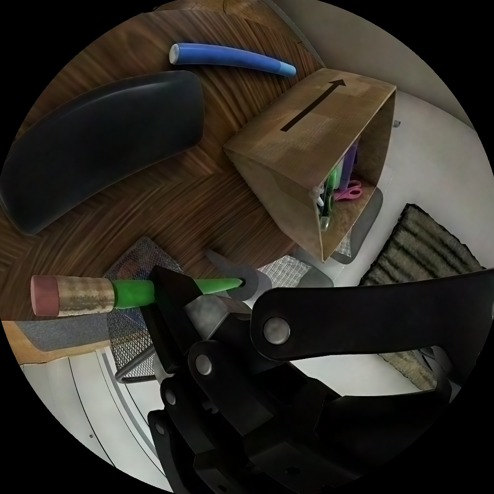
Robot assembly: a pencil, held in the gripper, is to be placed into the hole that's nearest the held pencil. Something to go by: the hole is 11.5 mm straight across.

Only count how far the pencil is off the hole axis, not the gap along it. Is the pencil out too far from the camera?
No
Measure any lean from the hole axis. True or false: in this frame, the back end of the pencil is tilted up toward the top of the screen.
False
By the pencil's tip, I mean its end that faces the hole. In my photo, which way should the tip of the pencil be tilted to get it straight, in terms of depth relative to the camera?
Toward the camera
